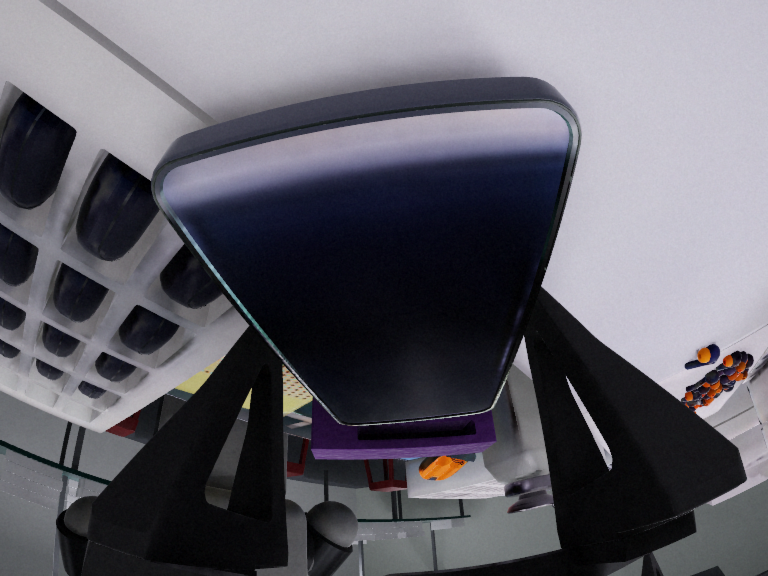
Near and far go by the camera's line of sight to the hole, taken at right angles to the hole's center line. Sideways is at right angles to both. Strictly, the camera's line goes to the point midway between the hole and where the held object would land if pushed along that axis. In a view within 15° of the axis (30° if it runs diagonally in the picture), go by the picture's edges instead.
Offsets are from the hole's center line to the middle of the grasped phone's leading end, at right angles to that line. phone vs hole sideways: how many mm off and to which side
6 mm, left
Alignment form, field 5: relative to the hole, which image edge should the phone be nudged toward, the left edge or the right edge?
Right edge
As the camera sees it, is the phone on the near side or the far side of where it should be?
the near side
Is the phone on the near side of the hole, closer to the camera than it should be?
Yes
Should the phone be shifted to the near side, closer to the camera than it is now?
No
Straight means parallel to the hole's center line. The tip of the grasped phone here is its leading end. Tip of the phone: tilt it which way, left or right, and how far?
10° to the left
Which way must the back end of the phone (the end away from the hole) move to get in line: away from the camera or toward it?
Away from the camera
